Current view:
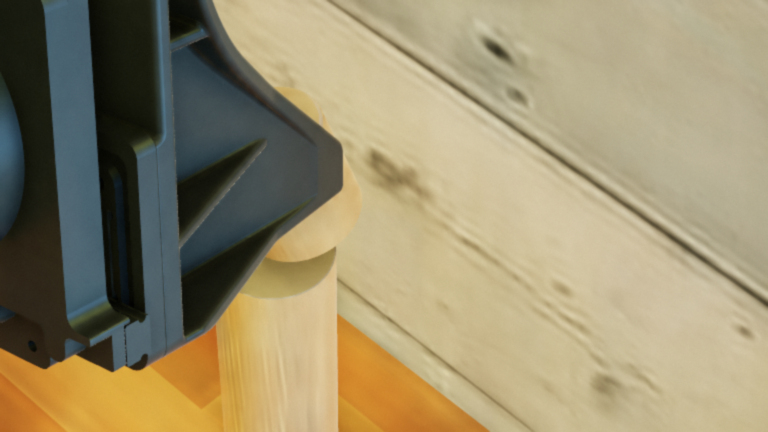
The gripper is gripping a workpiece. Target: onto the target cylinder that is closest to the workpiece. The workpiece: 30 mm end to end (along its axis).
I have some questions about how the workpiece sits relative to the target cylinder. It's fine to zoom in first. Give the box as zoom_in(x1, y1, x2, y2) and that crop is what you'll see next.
zoom_in(220, 30, 520, 330)
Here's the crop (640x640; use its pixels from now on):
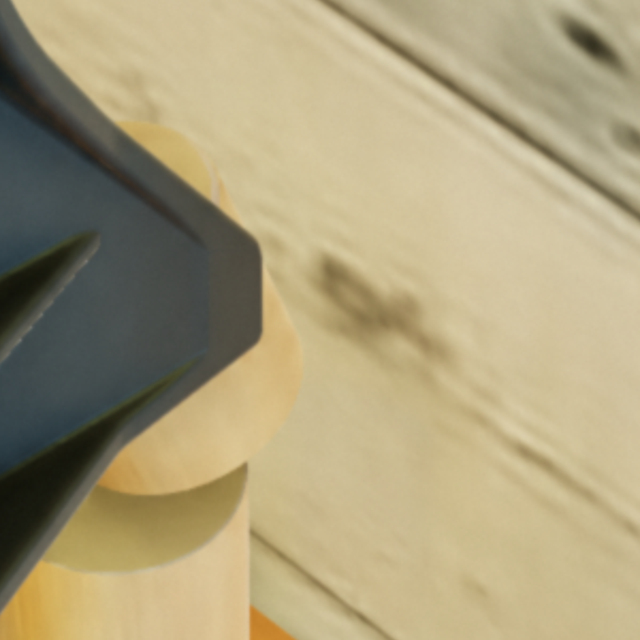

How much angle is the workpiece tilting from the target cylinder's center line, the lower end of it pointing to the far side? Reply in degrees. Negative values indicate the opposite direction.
2

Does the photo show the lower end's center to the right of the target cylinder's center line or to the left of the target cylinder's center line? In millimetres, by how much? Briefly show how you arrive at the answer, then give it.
Lower end at (178, 388), target cylinder at (114, 470)
Gap along the axis ≈ 9.4 mm
Pushed straight on, it lands at (179, 443)
Its miss has a component of 66.3 px right
Scale that way ≈ 9.04 px/mm
Offset = 66.3 / 9.04 = 7.3 mm
Answer: 7.3 mm right

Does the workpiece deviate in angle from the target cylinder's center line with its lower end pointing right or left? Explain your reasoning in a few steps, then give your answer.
Lower end at (178, 388)
10 mm back along its center line: (148, 333)
If it were straight, that would be at (176, 327)
The difference has a component of 27.7 px left
At about 9.26 px/mm, that's 27.7 / 9.26 = 3.0 mm
Its rear end leans asin(3.0 / 10) = 17° that way, so its lower end points right
Answer: Right

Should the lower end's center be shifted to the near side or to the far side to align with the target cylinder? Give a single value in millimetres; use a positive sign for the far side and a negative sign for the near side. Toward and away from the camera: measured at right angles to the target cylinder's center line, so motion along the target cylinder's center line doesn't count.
-3.5

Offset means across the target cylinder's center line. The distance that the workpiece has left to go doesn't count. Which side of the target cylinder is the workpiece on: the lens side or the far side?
the far side
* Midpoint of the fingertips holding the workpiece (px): (138, 240)
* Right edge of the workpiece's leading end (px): (303, 358)
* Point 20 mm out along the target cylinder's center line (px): (109, 350)
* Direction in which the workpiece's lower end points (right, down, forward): [0.29, 0.59, 0.75]
